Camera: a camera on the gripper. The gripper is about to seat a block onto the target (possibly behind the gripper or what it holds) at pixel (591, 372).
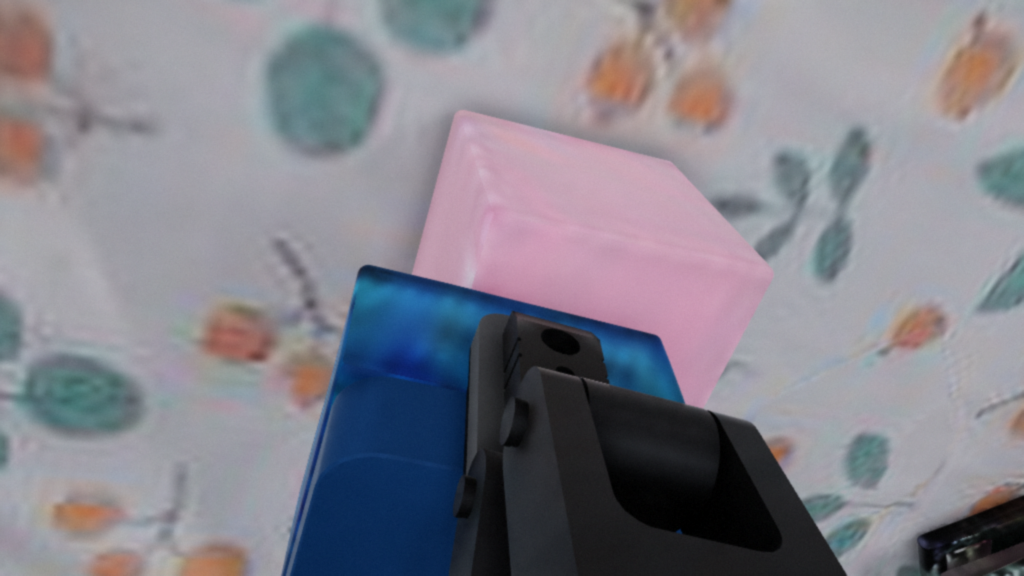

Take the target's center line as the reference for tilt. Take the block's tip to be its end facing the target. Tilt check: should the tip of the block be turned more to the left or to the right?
left
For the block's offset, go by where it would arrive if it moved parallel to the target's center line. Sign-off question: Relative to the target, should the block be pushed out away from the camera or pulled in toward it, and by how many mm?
Out away from the camera, 8.2 mm
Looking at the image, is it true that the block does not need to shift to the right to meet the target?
No
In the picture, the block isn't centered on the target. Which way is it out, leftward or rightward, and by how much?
Leftward, 29.0 mm
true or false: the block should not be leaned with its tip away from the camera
true
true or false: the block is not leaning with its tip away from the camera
false
